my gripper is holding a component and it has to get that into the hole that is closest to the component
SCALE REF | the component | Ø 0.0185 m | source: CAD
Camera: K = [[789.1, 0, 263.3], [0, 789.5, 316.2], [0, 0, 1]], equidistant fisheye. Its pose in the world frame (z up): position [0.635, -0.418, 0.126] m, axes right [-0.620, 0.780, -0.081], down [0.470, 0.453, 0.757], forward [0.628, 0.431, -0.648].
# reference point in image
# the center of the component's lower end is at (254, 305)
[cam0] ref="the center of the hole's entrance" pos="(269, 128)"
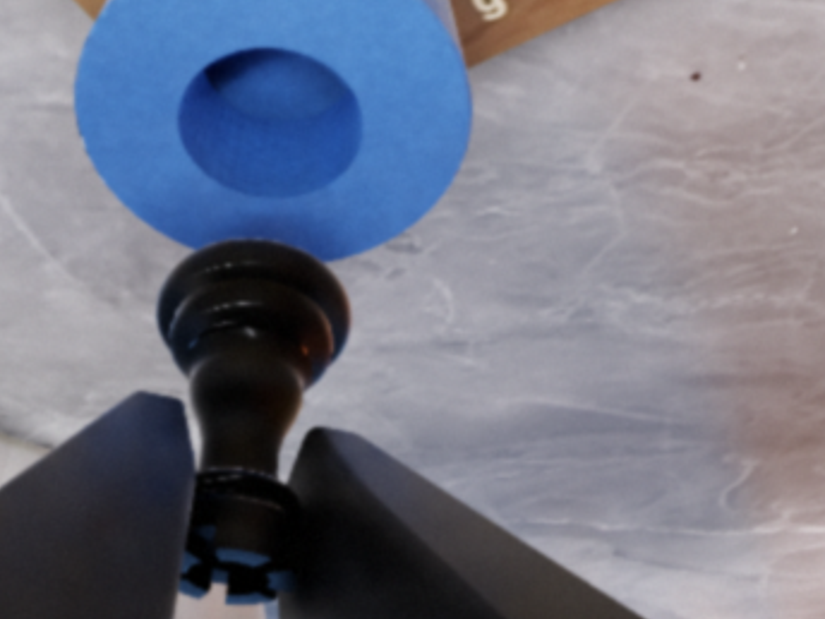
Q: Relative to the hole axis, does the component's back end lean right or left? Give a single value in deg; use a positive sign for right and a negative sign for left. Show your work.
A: Leading end at (254, 305)
20 mm back along its center line: (236, 485)
If it were straight, that would be at (233, 490)
The difference has a component of 2.8 px right
At about 12.42 px/mm, that's 2.8 / 12.42 = 0.2 mm
Its back end leans asin(0.2 / 20) = 1° that way, so its leading end points left
Final answer: +1
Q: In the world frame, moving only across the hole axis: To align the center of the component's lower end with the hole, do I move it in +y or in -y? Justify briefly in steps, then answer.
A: Move right ≈ -0.7 mm, along [-0.55, 0.84, 0.00]
Move away from the camera ≈ -3.3 mm, along [0.84, 0.55, 0.00]
y: -0.7 × 0.84 + -3.3 × 0.55 = -2.4 mm
Final answer: -y
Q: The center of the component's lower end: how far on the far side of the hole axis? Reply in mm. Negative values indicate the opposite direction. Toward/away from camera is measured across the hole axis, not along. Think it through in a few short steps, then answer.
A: Leading end at (254, 305), hole at (269, 128)
Gap along the axis ≈ 24.3 mm
Pushed straight in, it lands at (273, 151)
Its miss has a component of 22.6 px away from the camera
Scale that way ≈ 6.83 px/mm
Offset = 22.6 / 6.83 = 3.3 mm
Final answer: +3.3
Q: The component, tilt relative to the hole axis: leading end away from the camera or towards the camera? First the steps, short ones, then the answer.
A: If it were straight, the component would be seen about 49° from end-on
It's seen about 46° from end-on
Its back end leans 49 - 46 = 3° towards the camera, so its leading end points away from the camera
Final answer: Away
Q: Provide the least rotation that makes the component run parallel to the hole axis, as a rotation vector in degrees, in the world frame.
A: [-1, 3, 0]
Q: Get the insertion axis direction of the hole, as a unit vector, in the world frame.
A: [0.00, 0.00, -1.00]
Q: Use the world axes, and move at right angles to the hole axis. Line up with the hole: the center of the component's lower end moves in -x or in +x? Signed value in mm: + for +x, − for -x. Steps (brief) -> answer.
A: Move right ≈ -0.7 mm, along [-0.55, 0.84, 0.00]
Move away from the camera ≈ -3.3 mm, along [0.84, 0.55, 0.00]
x: -0.7 × -0.55 + -3.3 × 0.84 = -2.4 mm
Final answer: -2.4
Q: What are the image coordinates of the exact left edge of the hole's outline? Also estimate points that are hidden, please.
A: (177, 117)
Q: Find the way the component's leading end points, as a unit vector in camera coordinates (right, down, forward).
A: [0.07, -0.73, 0.68]
